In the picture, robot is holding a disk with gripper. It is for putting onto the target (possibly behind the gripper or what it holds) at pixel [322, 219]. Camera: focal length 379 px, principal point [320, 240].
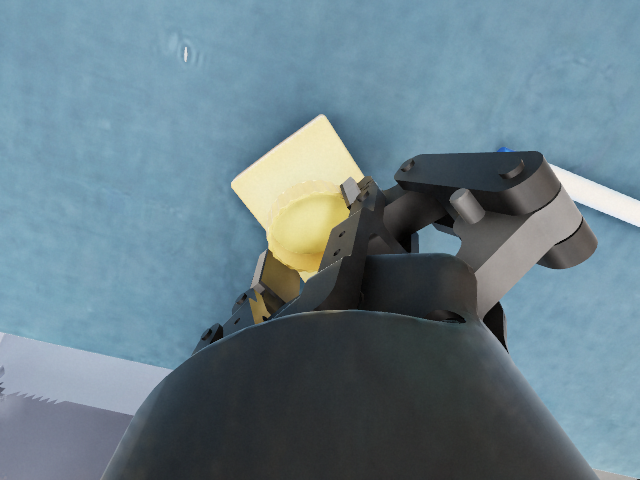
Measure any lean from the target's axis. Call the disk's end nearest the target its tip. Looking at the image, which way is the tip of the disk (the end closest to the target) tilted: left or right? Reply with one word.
left
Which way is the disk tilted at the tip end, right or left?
Left
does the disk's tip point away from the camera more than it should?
no
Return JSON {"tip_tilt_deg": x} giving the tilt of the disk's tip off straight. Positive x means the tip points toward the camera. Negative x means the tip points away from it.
{"tip_tilt_deg": 15.6}
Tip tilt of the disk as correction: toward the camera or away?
As correction, the tip should be tilted 15.6° away from the camera.
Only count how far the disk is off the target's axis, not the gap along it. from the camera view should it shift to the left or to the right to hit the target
to the right
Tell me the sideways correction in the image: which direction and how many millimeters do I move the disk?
Right, 6 mm
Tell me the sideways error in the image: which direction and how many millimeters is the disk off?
Left, 6 mm
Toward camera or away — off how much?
13 mm toward the camera.
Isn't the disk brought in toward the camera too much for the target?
Yes
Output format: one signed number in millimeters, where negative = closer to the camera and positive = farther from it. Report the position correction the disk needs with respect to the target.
13
